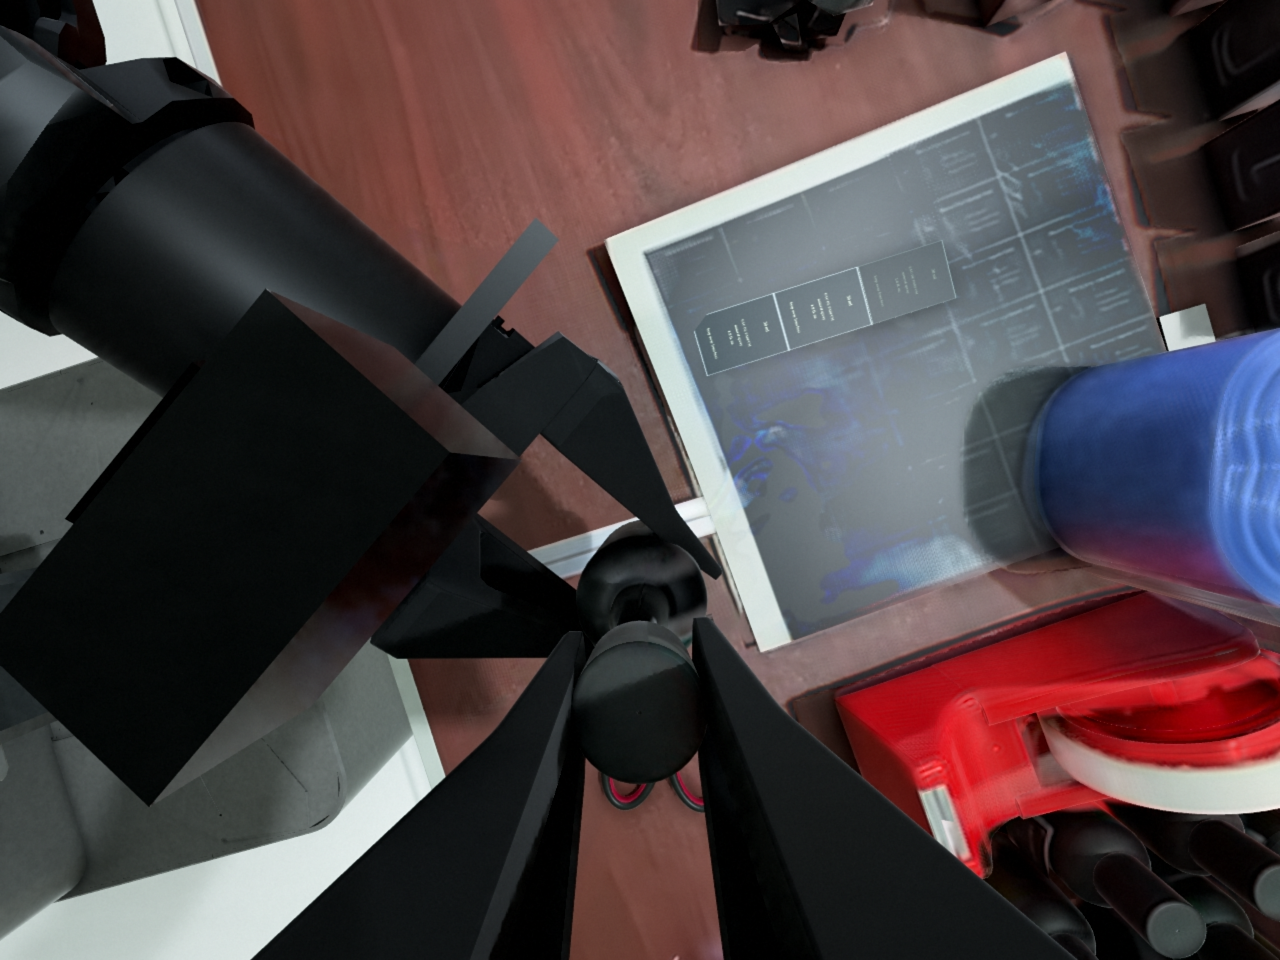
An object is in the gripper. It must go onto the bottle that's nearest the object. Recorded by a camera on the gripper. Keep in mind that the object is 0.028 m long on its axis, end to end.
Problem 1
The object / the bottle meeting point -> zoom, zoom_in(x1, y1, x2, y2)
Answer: zoom_in(520, 580, 760, 820)
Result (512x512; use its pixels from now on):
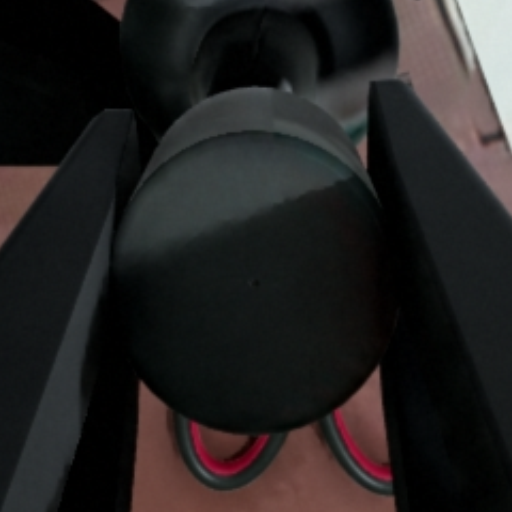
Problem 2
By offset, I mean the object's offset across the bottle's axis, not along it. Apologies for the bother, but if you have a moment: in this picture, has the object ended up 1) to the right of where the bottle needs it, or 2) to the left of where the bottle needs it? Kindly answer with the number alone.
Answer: 1
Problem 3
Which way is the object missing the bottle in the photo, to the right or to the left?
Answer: It's missing it to the right.
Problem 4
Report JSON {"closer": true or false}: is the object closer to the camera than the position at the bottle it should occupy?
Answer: {"closer": false}
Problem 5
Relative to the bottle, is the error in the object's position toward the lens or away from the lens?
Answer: Away from the lens
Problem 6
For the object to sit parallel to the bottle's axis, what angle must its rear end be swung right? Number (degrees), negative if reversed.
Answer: -1
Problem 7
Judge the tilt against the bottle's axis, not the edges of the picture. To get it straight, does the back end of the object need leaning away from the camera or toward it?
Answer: Away from the camera
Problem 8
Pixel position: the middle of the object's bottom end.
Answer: [256, 201]
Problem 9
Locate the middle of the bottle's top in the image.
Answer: [247, 117]
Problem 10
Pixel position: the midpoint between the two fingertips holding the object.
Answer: [252, 149]
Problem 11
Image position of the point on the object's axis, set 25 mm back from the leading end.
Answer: [254, 272]
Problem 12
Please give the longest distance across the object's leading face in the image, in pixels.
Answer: 233 px
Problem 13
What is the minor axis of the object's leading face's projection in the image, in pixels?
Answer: 225 px
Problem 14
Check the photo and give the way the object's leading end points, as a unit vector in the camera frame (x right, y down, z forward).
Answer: [0.01, 0.12, 0.99]
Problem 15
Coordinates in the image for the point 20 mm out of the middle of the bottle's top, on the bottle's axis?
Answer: [234, 186]
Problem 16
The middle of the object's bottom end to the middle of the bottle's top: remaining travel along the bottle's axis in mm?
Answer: 11 mm
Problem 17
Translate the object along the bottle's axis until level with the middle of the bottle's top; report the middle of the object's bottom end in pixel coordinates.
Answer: [261, 164]
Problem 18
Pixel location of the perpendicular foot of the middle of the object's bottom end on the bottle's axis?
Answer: [241, 151]
